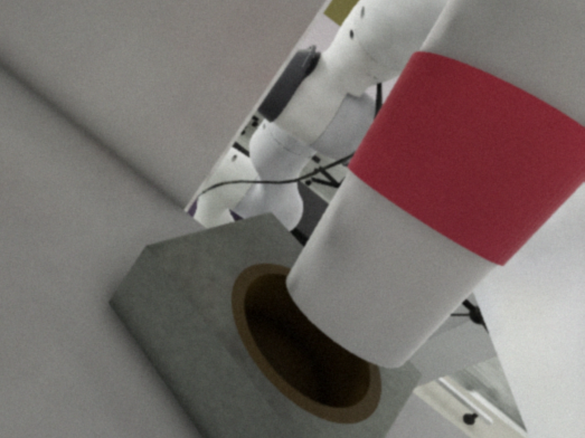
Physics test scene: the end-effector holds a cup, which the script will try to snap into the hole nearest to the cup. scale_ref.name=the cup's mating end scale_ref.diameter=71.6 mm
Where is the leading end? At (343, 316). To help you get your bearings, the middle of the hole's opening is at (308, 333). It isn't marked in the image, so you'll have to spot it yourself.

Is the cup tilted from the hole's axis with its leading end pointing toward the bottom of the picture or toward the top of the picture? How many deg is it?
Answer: Down, 10°
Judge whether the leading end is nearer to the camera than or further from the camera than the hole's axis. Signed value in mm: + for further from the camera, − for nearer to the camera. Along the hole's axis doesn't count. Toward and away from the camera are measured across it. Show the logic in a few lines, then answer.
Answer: Leading end at (343, 316), hole at (308, 333)
Gap along the axis ≈ 14.6 mm
Pushed straight in, it lands at (325, 333)
Its miss has a component of 12.8 px further from the camera
Scale that way ≈ 1.1 px/mm
Offset = 12.8 / 1.1 = 11.6 mm
Answer: +11.6
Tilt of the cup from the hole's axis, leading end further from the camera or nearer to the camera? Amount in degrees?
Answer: Nearer, 10°
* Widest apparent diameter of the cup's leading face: 145 px
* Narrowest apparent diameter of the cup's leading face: 46 px
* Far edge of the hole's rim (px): (337, 308)
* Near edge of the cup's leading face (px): (323, 333)
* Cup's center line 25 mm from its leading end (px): (373, 277)
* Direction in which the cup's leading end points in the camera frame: [-0.49, 0.82, 0.28]
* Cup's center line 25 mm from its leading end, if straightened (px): (378, 285)
